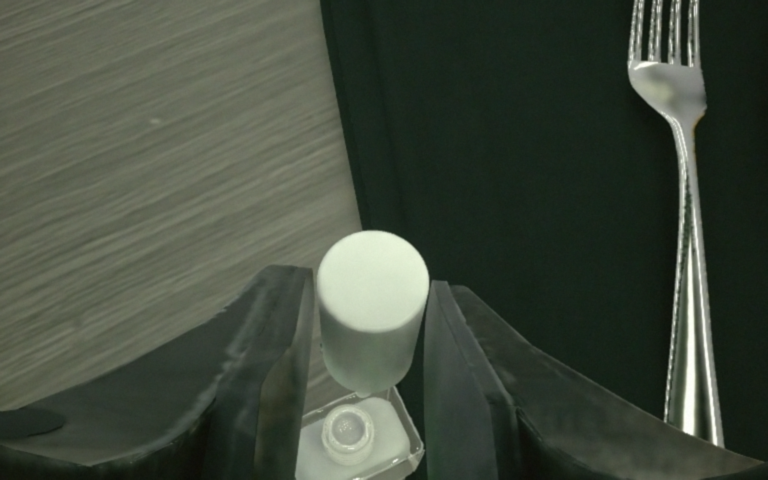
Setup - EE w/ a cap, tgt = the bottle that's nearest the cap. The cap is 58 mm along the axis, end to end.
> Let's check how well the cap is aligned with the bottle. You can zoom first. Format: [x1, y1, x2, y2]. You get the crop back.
[310, 330, 460, 480]
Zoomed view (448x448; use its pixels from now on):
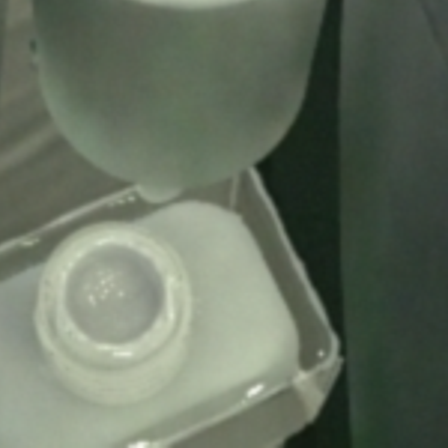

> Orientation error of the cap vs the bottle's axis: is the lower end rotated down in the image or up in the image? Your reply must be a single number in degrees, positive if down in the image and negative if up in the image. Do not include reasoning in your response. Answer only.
0

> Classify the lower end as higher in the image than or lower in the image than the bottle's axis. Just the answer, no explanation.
Higher
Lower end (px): (163, 186)
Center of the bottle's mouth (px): (114, 292)
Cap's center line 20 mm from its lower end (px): (170, 95)
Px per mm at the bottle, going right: 13.4
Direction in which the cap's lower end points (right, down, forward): [-0.04, 0.45, 0.89]

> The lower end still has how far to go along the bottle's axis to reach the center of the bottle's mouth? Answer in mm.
Unclear from nearly end-on: probably 11 to 31 mm. A look from the side would help.
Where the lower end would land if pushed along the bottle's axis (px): (162, 252)
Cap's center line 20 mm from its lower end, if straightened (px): (166, 97)
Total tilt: 1°
